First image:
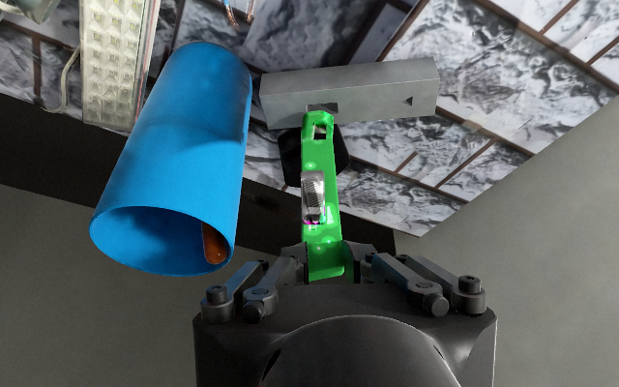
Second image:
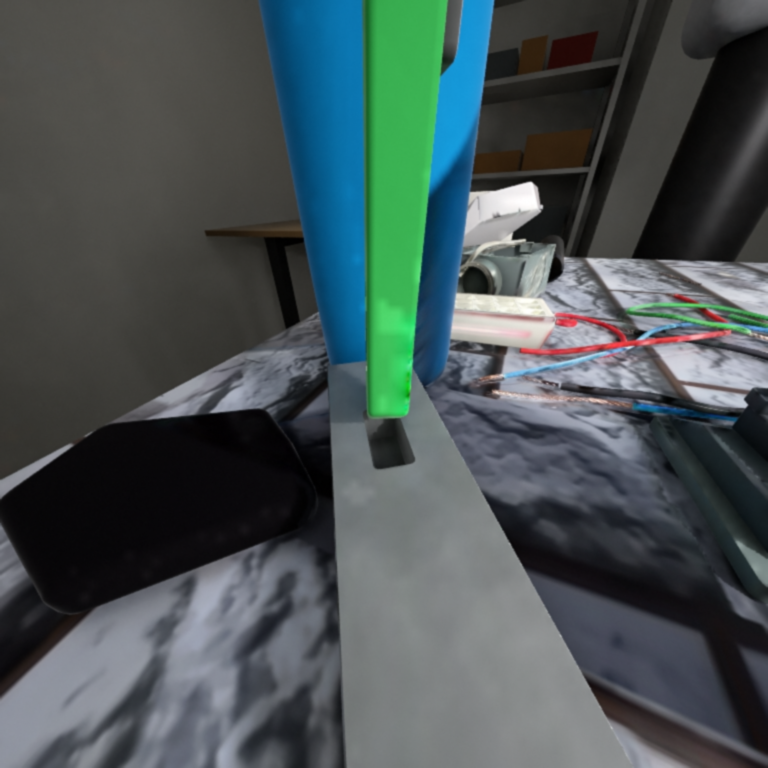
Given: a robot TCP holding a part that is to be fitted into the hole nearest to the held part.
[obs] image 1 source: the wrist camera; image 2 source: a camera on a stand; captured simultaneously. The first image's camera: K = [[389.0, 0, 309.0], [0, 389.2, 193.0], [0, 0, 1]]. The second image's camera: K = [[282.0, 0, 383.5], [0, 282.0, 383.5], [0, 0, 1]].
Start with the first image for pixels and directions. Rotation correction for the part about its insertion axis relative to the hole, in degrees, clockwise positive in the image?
-6
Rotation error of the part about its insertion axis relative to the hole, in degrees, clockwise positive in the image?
+6
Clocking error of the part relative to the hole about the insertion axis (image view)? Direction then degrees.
CW 6 deg
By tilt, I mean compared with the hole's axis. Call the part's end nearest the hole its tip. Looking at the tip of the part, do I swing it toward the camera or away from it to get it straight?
Toward
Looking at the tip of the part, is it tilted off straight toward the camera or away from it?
Away
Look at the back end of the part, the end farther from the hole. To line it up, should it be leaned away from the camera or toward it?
Away
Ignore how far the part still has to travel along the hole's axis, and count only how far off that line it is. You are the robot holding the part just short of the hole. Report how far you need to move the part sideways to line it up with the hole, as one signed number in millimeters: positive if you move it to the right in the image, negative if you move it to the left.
+4 mm
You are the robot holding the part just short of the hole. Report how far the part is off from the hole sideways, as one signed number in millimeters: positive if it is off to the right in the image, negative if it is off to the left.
-4 mm
